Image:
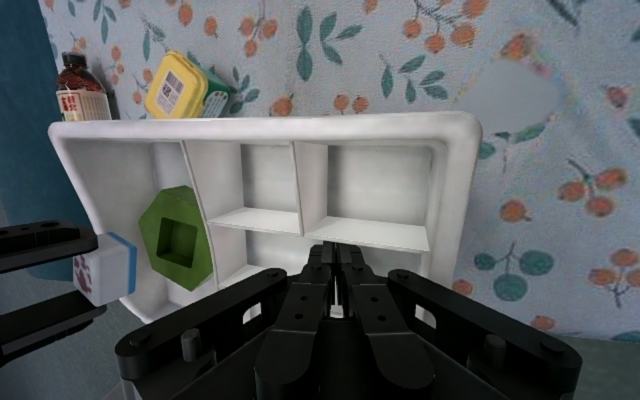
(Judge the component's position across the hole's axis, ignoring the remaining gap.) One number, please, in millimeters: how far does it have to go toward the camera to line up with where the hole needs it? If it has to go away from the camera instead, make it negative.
+2.8 mm
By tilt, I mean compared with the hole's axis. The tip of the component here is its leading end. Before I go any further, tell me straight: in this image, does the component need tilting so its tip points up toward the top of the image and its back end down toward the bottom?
Yes
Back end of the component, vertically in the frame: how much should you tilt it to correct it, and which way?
6.6°, down
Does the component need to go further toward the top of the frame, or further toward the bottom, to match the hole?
Further toward the bottom
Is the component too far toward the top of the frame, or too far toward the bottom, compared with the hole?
Too far toward the top
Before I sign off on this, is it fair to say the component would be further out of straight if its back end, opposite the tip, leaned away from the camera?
Yes
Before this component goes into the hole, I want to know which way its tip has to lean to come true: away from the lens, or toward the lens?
Away from the lens
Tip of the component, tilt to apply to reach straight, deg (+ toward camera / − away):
-10.2°
